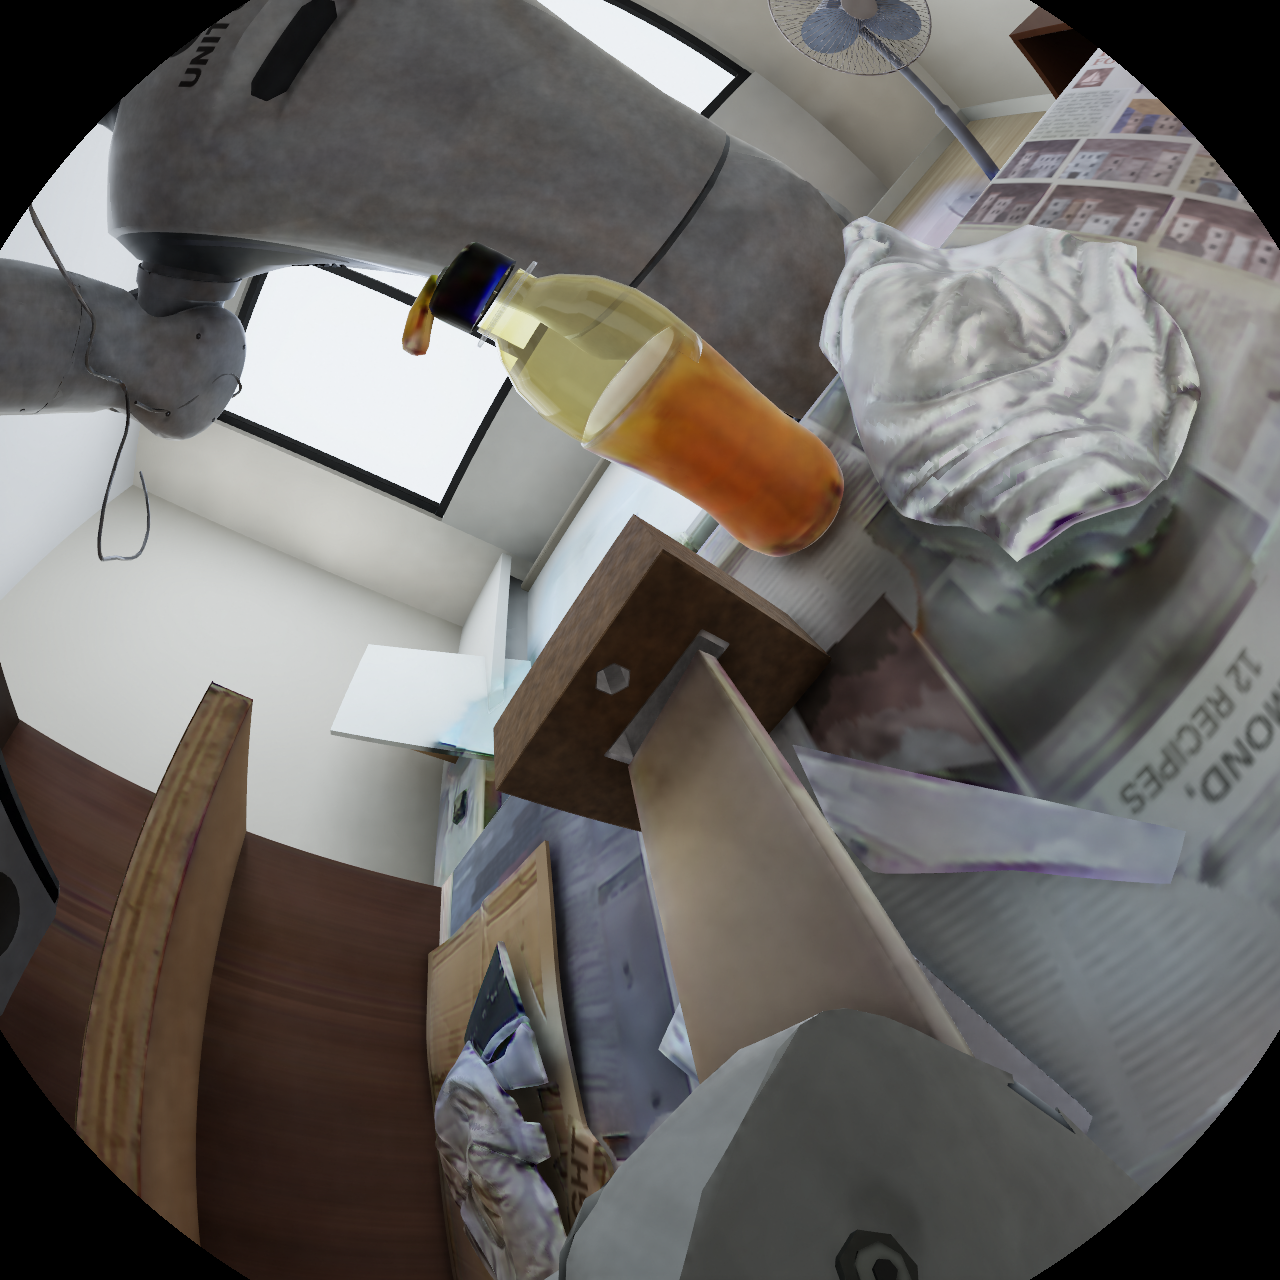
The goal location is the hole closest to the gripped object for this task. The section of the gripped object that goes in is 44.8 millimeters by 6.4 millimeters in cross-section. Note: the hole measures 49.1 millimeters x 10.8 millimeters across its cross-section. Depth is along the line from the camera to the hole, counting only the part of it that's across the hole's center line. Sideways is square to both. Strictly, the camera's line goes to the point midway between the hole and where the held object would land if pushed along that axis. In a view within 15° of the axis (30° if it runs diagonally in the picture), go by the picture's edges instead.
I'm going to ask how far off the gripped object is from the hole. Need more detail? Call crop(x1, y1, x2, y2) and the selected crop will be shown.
crop(390, 530, 990, 1130)
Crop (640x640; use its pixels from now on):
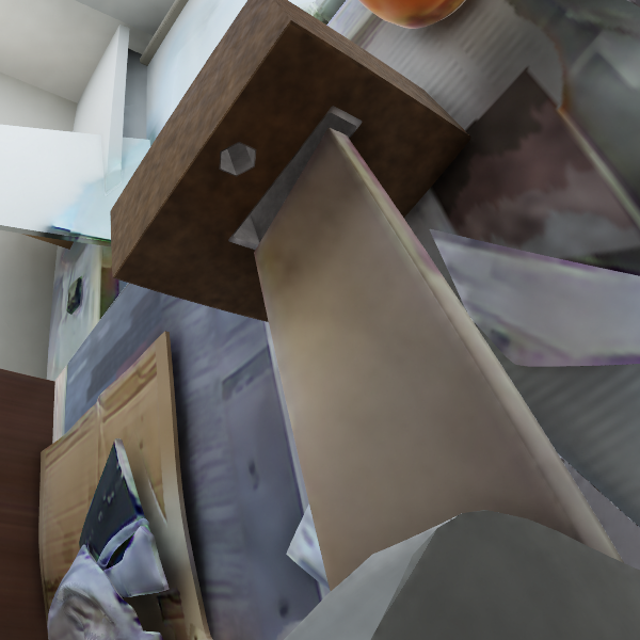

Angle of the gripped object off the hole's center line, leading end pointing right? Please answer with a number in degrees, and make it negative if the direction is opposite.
2

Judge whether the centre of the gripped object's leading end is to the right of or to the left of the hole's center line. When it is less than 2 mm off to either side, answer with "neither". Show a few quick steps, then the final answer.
Leading end at [298, 194], hole at [293, 183]
Gap along the axis ≈ 2.9 mm
Pushed straight in, it lands at [295, 188]
Its miss has a component of 0.4 px right
Scale that way ≈ 3.41 px/mm
Offset = 0.4 / 3.41 = 0.1 mm
Final answer: neither

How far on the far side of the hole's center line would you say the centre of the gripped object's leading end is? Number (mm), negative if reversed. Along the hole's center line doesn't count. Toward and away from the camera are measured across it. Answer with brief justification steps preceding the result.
Leading end at [298, 194], hole at [293, 183]
Gap along the axis ≈ 2.9 mm
Pushed straight in, it lands at [295, 188]
Its miss has a component of 5.6 px to the far side
Scale that way ≈ 2.56 px/mm
Offset = 5.6 / 2.56 = 2.2 mm
Final answer: 2.2

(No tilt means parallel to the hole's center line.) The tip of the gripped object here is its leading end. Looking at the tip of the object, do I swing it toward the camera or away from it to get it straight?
Toward

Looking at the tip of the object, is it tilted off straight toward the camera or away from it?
Away

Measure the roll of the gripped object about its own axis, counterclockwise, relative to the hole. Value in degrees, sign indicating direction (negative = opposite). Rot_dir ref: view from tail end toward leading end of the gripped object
5
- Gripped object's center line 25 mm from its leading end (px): [317, 241]
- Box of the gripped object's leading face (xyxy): [253, 126, 347, 256]
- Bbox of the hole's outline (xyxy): [232, 111, 357, 246]
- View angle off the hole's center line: 41°
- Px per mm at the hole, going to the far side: 2.6
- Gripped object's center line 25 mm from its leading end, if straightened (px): [326, 253]
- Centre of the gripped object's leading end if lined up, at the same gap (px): [295, 189]
